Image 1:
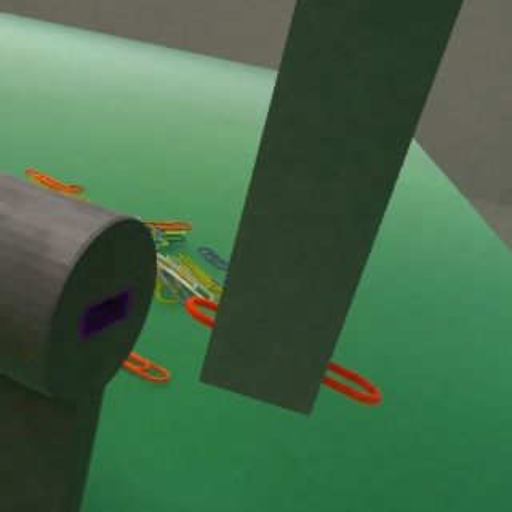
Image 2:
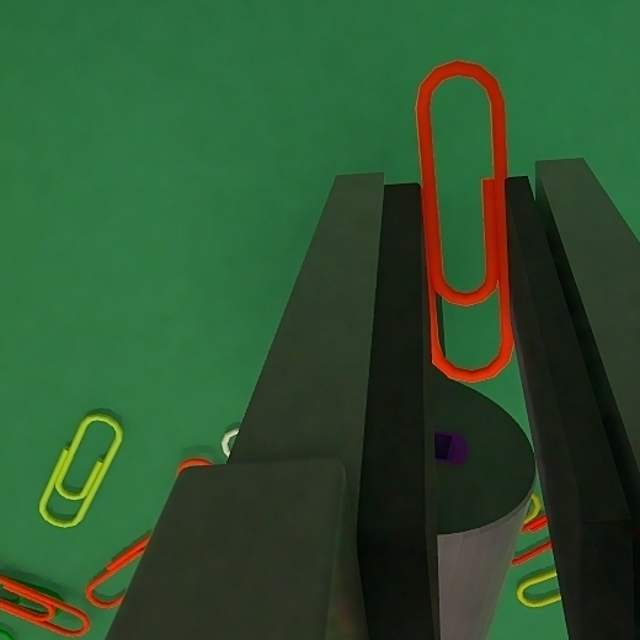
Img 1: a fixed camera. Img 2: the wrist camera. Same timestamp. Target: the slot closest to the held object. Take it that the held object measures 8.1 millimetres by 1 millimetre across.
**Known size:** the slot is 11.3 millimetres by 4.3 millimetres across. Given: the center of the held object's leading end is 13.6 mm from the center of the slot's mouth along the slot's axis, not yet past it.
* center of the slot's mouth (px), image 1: (107, 312)
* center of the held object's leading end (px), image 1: (185, 301)
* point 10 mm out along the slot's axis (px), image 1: (165, 336)
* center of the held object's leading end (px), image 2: (472, 382)
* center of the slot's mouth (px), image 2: (402, 440)
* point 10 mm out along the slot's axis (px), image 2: (418, 360)
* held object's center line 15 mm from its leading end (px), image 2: (461, 217)
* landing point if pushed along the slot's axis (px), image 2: (445, 497)
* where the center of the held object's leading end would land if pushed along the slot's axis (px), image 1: (97, 267)

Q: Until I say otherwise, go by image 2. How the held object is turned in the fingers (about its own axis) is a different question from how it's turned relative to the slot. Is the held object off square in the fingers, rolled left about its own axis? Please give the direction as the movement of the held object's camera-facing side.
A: yes

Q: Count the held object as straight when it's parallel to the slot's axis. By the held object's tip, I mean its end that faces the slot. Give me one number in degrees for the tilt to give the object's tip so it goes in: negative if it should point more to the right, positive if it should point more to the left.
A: +16°

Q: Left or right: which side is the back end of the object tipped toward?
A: Left

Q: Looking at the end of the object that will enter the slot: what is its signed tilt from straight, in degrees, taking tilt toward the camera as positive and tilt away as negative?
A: 11°

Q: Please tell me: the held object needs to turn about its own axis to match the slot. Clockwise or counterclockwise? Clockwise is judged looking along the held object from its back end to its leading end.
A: counterclockwise

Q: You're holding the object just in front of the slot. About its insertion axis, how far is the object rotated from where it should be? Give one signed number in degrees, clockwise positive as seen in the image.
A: +6°

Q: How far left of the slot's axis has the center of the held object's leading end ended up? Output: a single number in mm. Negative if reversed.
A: -5.4

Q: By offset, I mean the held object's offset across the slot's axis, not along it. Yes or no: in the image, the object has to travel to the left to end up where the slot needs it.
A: Yes

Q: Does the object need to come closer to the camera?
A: No.

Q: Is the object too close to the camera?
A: Yes.
